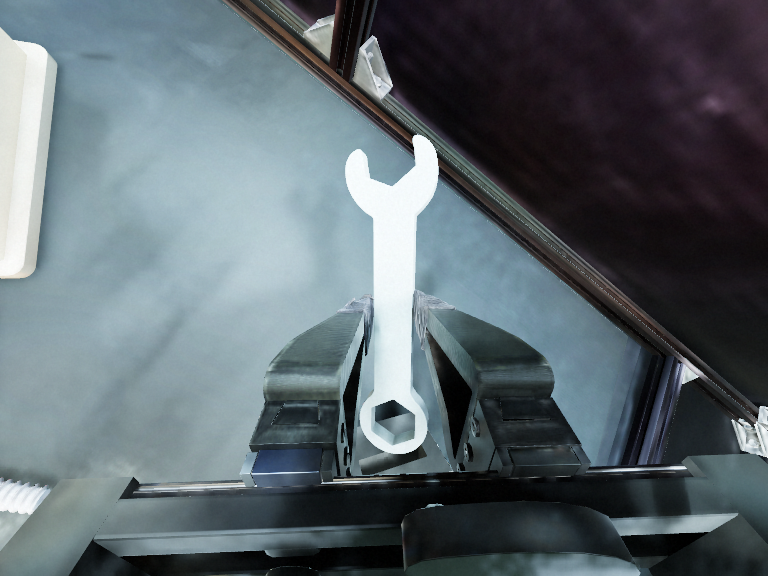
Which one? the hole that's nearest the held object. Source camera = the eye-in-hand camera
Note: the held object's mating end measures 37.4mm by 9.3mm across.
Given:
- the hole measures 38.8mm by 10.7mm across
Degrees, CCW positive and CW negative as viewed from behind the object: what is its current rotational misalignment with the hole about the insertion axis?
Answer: -33°
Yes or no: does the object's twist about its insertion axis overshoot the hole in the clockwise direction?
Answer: Yes
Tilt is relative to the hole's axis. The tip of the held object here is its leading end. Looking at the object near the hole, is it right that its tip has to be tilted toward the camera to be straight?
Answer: No
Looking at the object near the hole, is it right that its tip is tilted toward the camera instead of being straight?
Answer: Yes
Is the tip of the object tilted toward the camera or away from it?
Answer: toward
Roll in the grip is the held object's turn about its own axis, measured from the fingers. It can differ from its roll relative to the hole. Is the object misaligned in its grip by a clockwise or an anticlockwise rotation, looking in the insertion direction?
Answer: Clockwise
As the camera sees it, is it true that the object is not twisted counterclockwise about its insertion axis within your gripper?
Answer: Yes
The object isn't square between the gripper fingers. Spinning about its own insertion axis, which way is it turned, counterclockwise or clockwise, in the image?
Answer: clockwise
